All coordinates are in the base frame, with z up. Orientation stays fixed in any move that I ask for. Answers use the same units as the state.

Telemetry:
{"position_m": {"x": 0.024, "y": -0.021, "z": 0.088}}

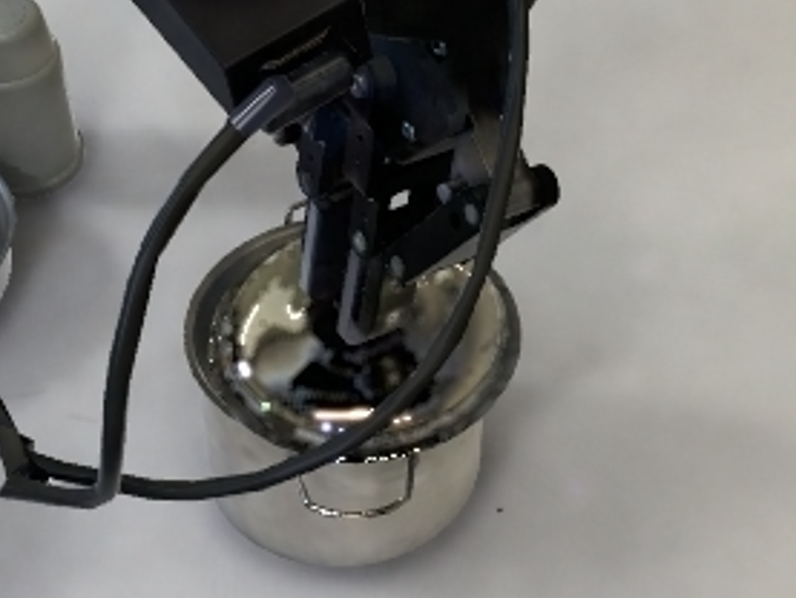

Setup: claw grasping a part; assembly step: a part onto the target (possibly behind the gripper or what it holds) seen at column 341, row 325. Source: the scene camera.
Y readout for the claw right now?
-0.021
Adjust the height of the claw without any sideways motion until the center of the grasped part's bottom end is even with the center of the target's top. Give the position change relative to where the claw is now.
{"x": 0.000, "y": 0.000, "z": -0.005}
